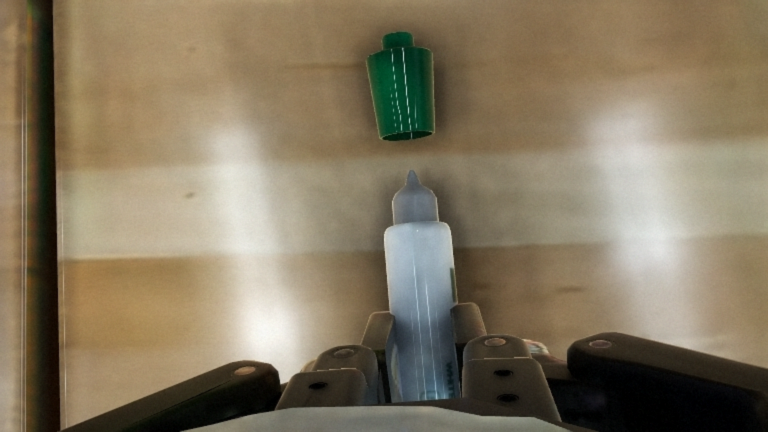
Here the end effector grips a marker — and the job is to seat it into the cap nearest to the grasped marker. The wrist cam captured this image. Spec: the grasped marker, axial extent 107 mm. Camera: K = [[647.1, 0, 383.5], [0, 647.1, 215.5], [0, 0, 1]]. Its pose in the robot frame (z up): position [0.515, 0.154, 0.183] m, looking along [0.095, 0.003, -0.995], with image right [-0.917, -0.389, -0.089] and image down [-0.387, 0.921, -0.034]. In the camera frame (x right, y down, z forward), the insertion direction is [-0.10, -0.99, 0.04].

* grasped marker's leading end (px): [411, 170]
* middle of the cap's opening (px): [407, 135]
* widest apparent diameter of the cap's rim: 51 px
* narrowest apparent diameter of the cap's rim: 8 px
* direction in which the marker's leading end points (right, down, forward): [-0.08, -0.98, 0.16]
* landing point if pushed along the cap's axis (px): [408, 134]
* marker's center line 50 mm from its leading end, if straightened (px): [430, 358]
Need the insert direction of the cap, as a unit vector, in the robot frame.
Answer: [0.48, -0.88, 0.00]
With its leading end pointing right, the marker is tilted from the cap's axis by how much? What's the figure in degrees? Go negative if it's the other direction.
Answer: 1
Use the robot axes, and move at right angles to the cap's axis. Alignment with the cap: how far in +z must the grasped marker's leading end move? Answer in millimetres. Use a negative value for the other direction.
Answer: -1.7
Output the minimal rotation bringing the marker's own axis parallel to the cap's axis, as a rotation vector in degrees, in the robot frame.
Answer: [-6, -3, 1]
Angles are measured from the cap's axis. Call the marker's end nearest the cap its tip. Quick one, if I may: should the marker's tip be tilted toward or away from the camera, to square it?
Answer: Toward
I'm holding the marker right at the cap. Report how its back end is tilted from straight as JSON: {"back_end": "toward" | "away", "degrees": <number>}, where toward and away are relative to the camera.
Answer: {"back_end": "toward", "degrees": 7}
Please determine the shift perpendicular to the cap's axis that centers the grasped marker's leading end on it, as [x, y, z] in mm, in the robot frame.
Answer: [0.3, 0.1, -1.7]
